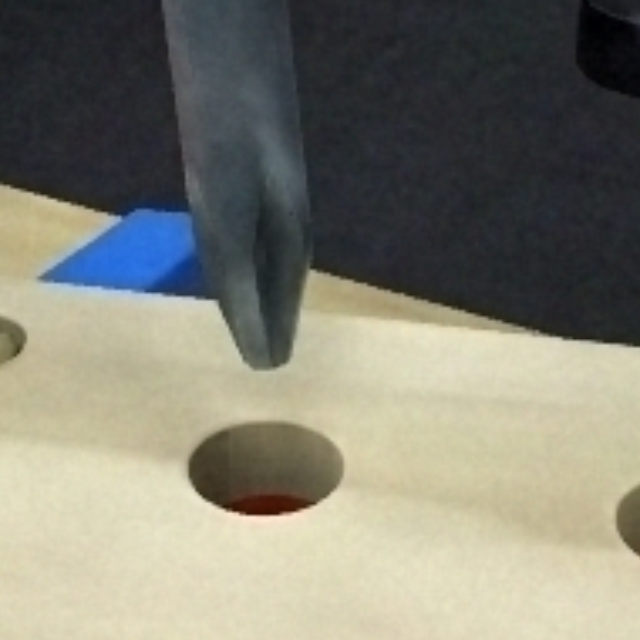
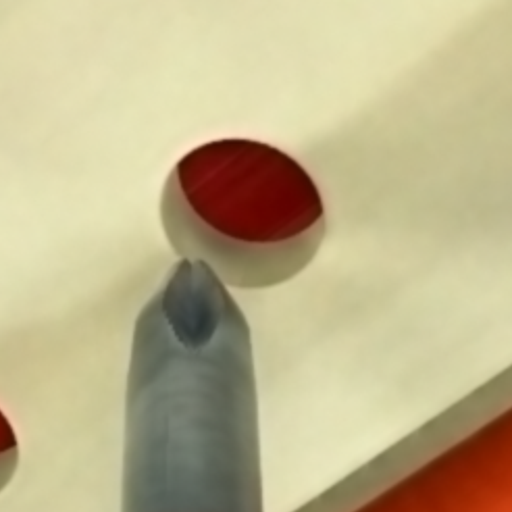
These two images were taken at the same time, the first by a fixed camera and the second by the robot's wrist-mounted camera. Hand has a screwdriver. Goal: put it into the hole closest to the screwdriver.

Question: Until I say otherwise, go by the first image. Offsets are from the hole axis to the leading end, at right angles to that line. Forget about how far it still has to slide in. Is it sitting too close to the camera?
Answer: Yes

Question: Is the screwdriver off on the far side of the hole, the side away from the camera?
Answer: No

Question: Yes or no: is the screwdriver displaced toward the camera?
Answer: Yes

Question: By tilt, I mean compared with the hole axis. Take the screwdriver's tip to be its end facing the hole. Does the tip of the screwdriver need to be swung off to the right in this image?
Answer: No.

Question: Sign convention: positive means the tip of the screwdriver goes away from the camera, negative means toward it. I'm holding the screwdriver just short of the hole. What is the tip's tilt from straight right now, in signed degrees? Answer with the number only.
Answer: -8

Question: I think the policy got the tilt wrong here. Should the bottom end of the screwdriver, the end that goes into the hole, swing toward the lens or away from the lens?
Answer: away
